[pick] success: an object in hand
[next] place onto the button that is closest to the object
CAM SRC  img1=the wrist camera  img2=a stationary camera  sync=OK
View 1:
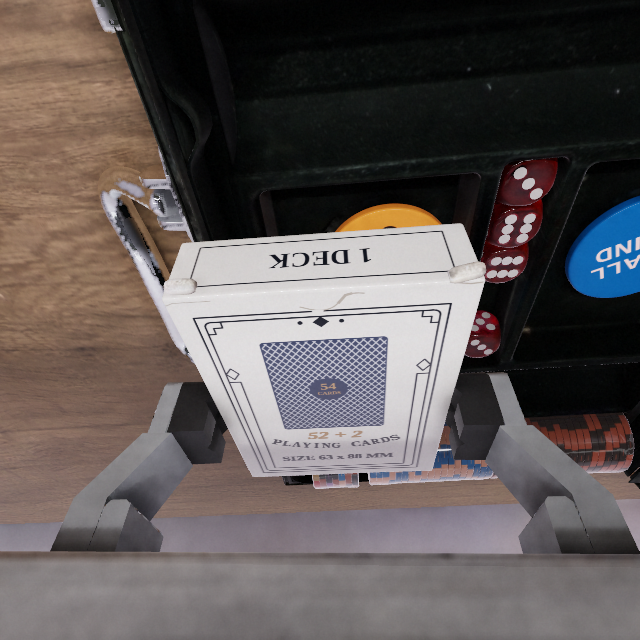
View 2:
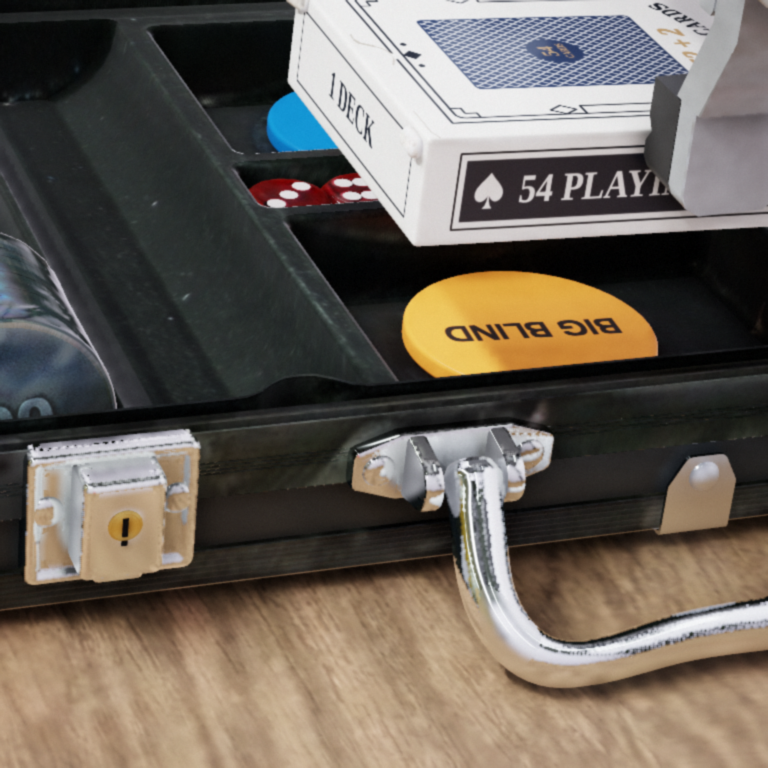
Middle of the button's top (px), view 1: [387, 264]
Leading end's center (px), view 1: [331, 353]
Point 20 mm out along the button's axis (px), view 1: [394, 299]
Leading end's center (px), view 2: [588, 150]
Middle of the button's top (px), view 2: [531, 327]
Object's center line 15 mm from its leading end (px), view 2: [602, 70]
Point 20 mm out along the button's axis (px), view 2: [544, 233]
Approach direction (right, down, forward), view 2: [-0.10, 0.87, 0.48]
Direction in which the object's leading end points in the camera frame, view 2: [-0.12, 0.86, 0.49]
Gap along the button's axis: 48 mm
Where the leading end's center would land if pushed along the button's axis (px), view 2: [553, 390]
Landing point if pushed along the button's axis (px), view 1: [327, 257]

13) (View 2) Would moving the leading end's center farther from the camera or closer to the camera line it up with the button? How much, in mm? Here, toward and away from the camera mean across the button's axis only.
Farther, 23 mm

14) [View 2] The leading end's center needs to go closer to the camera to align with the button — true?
No

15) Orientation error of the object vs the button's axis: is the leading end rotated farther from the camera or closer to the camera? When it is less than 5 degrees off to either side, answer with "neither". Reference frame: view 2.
neither

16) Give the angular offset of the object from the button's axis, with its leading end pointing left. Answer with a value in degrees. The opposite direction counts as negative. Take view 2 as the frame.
1.4

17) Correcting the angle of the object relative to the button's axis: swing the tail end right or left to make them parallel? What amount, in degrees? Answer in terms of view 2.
Left, 1.4 degrees

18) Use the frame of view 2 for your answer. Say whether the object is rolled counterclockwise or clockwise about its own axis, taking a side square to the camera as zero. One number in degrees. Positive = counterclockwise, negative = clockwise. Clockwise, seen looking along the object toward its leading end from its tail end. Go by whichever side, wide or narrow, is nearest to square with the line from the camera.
28.2

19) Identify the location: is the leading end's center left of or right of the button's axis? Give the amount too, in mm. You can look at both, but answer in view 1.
Left, 23 mm

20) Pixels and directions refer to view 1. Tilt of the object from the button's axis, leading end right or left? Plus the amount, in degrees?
Right, 1.0 degrees

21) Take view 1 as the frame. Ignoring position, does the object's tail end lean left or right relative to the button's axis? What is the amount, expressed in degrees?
Left, 1.0 degrees
